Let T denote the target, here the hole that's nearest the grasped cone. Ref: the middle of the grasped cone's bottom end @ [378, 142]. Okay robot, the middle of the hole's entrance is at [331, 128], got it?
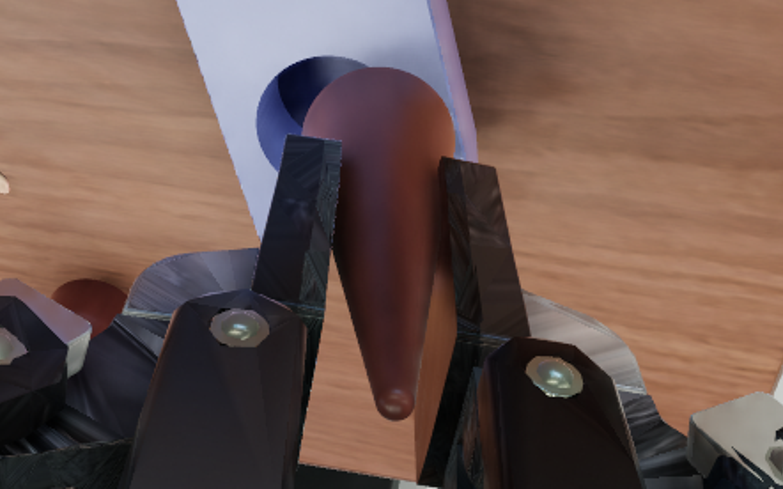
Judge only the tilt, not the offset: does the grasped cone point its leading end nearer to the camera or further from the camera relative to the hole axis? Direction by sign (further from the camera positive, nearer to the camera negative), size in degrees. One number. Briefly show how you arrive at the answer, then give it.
If it were straight, the grasped cone would be seen about 26° from end-on
It's seen about 17° from end-on
Its rear end leans 26 - 17 = 9° nearer to the camera, so its leading end points further from the camera
So: 9

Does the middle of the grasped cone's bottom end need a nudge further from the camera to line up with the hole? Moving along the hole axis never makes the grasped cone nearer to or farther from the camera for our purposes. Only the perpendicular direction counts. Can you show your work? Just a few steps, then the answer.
Leading end at [378, 142], hole at [331, 128]
Gap along the axis ≈ 8.4 mm
Pushed straight in, it lands at [382, 121]
Its miss has a component of 18.7 px nearer to the camera
Scale that way ≈ 5.29 px/mm
Offset = 18.7 / 5.29 = 3.5 mm
So: yes

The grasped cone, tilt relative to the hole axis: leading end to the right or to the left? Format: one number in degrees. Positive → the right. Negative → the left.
-3

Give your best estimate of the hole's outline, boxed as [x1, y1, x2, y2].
[255, 55, 408, 195]

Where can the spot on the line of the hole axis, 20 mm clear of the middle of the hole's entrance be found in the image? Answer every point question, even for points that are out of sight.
[315, 183]

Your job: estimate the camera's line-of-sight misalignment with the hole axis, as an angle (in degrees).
26 degrees

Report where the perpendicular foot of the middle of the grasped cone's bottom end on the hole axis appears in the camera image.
[325, 150]
